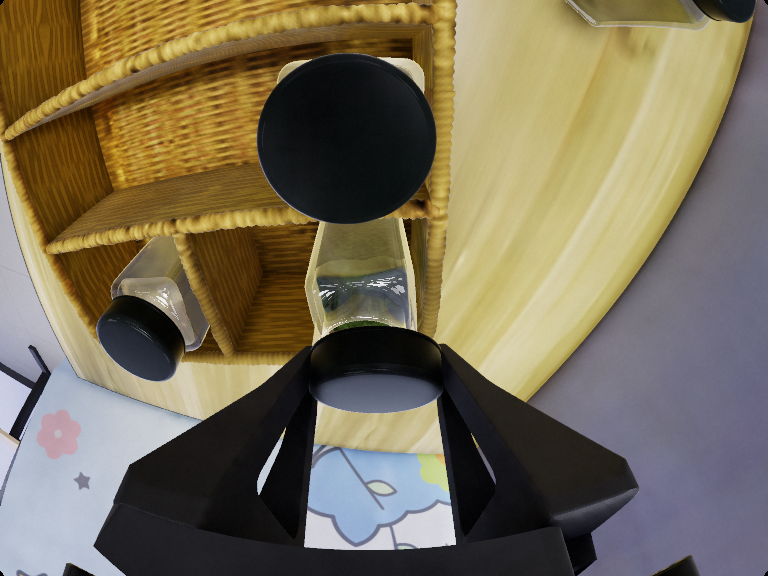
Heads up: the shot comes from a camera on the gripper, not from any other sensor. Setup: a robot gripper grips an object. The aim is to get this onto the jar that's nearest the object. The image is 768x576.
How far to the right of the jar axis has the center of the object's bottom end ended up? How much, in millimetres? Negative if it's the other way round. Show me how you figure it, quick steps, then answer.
Leading end at [376, 358], jar at [364, 354]
Gap along the axis ≈ 5.9 mm
Pushed straight on, it lands at [375, 345]
Its miss has a component of 11.6 px right
Scale that way ≈ 2.87 px/mm
Offset = 11.6 / 2.87 = 4.0 mm
So: +4.0

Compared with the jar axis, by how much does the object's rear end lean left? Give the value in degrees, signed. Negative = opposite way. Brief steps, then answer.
Leading end at [376, 358]
10 mm back along its center line: [376, 386]
If it were straight, that would be at [376, 382]
The difference has a component of 0.5 px left
At about 3.19 px/mm, that's 0.5 / 3.19 = 0.2 mm
Its rear end leans asin(0.2 / 10) = 1° that way, so its leading end points right
So: +1

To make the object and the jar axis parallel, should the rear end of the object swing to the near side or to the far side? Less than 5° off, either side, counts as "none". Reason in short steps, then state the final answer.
Leading end at [376, 358]
10 mm back along its center line: [376, 386]
If it were straight, that would be at [376, 382]
The difference has a component of 4.6 px to the far side
At about 1.81 px/mm, that's 4.6 / 1.81 = 2.5 mm
Its rear end leans asin(2.5 / 10) = 14° that way, so its leading end points to the near side
So: near side

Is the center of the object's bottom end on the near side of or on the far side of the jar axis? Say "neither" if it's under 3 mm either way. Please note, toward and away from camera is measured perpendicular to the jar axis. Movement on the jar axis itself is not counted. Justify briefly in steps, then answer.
Leading end at [376, 358], jar at [364, 354]
Gap along the axis ≈ 5.9 mm
Pushed straight on, it lands at [375, 345]
Its miss has a component of 9.4 px to the near side
Scale that way ≈ 1.88 px/mm
Offset = 9.4 / 1.88 = 5.0 mm
So: near side

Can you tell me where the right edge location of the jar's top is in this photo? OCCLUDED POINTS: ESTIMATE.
[417, 353]

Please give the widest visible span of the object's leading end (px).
132

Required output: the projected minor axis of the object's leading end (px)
57

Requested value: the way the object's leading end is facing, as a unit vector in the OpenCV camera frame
[-0.02, -0.79, 0.61]
